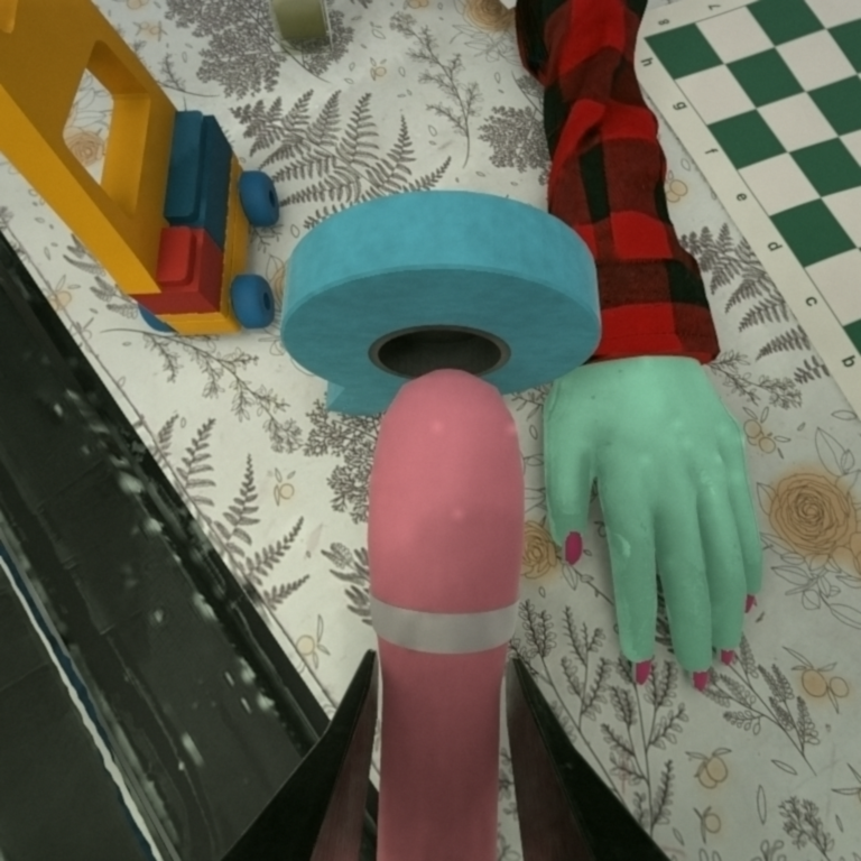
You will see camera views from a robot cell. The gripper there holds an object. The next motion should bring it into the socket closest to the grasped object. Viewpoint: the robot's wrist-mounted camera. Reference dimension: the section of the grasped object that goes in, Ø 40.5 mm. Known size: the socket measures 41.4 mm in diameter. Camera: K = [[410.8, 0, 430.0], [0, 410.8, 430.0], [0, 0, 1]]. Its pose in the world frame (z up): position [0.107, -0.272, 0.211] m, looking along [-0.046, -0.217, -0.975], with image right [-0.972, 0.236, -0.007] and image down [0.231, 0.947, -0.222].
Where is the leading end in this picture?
[449, 373]
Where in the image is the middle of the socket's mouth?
[439, 357]
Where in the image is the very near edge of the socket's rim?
[438, 329]
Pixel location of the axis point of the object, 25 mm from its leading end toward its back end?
[447, 452]
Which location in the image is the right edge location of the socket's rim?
[500, 357]
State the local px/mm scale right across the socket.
3.0
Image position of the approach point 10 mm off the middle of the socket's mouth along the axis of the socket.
[439, 386]
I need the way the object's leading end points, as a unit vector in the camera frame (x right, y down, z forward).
[0.03, -0.99, 0.10]
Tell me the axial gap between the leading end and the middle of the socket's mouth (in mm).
8
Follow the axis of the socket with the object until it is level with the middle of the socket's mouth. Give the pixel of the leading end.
[449, 349]
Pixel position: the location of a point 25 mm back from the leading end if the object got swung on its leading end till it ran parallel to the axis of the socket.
[449, 451]
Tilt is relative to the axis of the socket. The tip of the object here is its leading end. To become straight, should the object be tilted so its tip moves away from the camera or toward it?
It should be tilted so its tip moves away from the camera.
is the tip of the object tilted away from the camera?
no
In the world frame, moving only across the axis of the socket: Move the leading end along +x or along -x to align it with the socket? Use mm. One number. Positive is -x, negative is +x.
-3
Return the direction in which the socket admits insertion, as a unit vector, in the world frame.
[-0.24, -0.97, 0.00]
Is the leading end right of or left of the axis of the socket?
Right
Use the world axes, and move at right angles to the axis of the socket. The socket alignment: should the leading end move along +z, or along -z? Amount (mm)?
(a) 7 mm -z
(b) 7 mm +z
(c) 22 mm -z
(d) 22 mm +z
a
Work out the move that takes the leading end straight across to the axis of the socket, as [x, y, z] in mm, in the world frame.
[3.1, -0.8, -6.8]
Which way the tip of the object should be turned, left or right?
It should be turned to the left.
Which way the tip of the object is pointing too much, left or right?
It points too much to the right.
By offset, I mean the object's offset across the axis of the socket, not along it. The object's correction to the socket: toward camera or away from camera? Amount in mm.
Away from camera, 7 mm.
